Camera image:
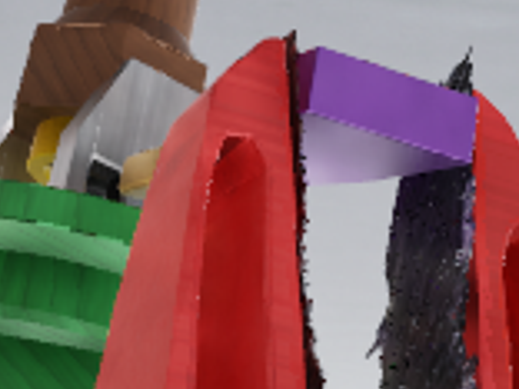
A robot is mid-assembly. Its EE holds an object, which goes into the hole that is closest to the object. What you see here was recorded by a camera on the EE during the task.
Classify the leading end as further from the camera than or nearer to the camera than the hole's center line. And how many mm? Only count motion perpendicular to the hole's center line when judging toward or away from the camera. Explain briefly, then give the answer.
Leading end at (131, 179), hole at (106, 185)
Gap along the axis ≈ 5.4 mm
Pushed straight in, it lands at (108, 185)
Its miss has a component of 2.1 px further from the camera
Scale that way ≈ 5.74 px/mm
Offset = 2.1 / 5.74 = 0.4 mm
=> further, 0.4 mm

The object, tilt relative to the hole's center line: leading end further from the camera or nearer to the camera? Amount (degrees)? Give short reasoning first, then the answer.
If it were straight, the object would be seen about 38° from end-on
It's seen about 19° from end-on
Its tail end leans 38 - 19 = 19° nearer to the camera, so its leading end points further from the camera
=> further, 19°

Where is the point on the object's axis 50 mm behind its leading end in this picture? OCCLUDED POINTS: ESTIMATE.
(280, 137)

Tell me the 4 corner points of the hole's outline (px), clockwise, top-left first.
(94, 157), (127, 173), (118, 213), (84, 197)

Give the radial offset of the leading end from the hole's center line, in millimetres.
0.4 mm
